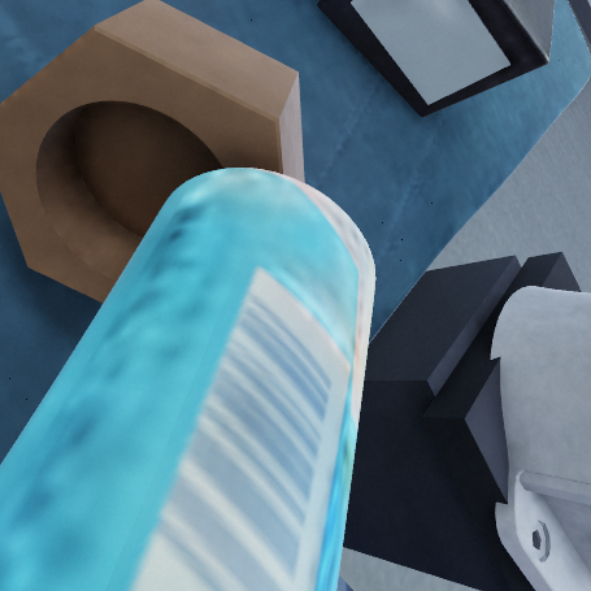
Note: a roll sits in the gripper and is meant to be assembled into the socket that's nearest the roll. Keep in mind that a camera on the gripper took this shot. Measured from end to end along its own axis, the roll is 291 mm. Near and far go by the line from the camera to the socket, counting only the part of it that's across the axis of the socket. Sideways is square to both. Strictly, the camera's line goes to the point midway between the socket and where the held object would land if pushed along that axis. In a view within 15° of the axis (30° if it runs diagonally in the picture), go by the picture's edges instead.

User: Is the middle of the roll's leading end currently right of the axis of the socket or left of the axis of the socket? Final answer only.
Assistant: Right
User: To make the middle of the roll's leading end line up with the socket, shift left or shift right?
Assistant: Left
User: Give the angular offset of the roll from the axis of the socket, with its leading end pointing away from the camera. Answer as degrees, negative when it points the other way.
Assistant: -8
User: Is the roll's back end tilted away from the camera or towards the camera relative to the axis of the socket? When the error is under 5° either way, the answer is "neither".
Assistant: Away
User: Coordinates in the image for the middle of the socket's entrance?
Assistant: (135, 204)
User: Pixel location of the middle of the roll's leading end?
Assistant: (265, 256)
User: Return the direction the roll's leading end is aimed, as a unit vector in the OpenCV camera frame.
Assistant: [0.27, -0.58, 0.77]
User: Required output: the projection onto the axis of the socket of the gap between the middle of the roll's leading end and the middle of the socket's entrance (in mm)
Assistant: 10.5 mm
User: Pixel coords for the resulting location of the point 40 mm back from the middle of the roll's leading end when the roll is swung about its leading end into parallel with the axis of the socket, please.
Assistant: (216, 425)
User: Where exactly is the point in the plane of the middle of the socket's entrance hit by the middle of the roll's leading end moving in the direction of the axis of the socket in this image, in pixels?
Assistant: (274, 228)
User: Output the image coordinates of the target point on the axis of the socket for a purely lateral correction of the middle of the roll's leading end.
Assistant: (116, 230)
